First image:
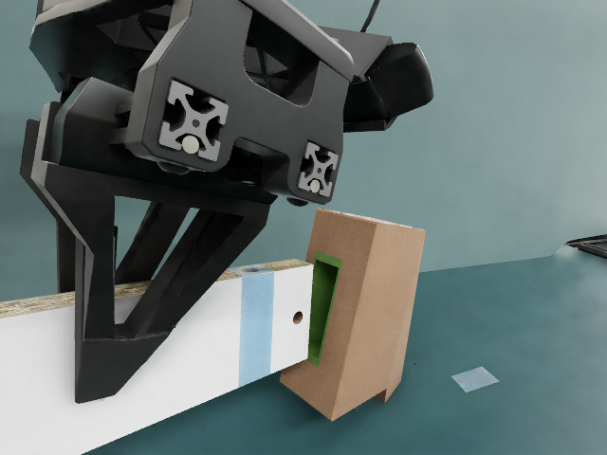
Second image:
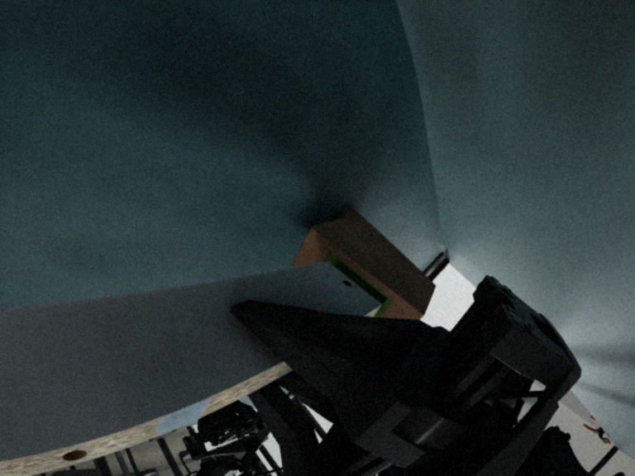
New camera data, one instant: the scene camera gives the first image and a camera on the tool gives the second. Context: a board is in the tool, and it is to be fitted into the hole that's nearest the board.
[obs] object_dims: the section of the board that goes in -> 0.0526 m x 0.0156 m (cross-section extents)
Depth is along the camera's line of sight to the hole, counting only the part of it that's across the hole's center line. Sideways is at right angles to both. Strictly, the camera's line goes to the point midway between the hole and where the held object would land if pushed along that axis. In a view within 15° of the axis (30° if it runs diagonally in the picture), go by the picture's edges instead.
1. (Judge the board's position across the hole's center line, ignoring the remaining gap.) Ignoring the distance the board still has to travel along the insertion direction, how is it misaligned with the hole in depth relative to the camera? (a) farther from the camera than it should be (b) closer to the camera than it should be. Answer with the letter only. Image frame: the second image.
b
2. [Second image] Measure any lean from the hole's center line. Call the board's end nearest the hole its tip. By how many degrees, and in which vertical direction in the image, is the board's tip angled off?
9° down
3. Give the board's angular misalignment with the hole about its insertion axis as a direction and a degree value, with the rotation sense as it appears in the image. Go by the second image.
anticlockwise 4 deg
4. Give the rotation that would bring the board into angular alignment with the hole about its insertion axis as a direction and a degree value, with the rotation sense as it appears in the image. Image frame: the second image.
clockwise 4 deg
